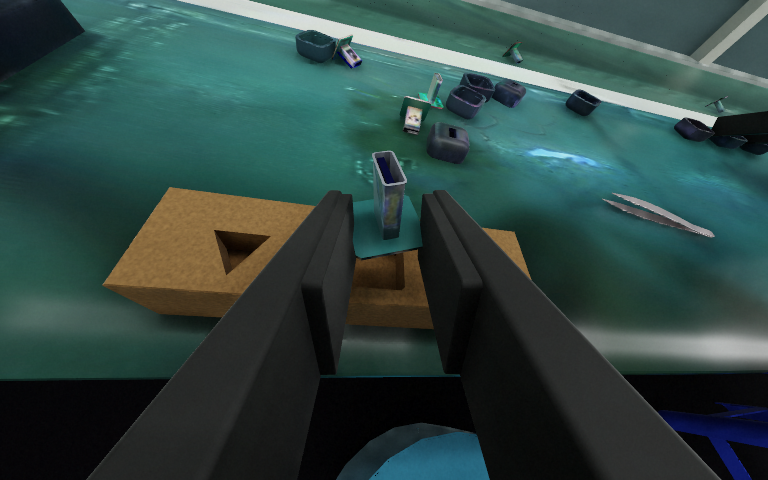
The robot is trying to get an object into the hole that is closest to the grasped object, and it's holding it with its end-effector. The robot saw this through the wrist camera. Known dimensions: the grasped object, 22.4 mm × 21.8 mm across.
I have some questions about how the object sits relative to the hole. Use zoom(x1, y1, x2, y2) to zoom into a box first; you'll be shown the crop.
zoom(250, 90, 480, 320)
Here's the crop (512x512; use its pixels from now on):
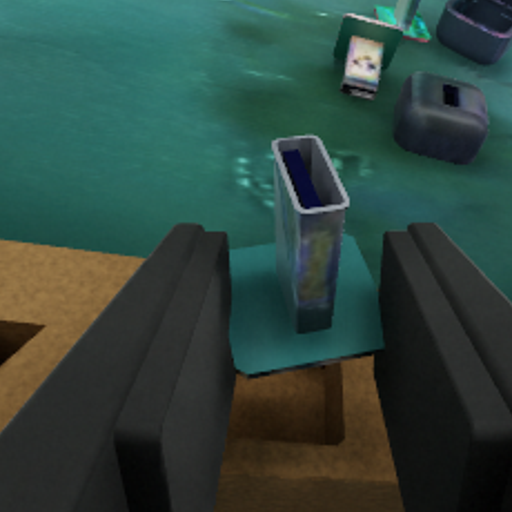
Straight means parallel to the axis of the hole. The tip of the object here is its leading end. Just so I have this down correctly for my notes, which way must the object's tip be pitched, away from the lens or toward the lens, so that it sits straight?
Away
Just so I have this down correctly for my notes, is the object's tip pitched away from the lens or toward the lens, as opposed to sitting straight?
Toward
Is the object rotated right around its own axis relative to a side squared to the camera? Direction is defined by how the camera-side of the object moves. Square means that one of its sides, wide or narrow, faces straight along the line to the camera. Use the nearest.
yes
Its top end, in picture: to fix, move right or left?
right
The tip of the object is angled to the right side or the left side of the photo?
It is angled to the right side.
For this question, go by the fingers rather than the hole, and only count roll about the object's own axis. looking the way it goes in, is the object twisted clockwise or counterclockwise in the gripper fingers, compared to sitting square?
counterclockwise
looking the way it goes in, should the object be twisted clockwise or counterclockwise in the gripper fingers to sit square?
clockwise
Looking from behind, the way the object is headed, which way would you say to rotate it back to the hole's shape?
Clockwise.
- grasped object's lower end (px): (299, 307)
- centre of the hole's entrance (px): (279, 378)
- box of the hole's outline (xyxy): [206, 315, 345, 446]
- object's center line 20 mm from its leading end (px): (304, 193)
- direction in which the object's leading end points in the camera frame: [-0.02, 0.61, 0.79]
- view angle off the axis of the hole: 30°
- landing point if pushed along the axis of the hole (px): (275, 378)
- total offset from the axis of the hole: 0.7 mm
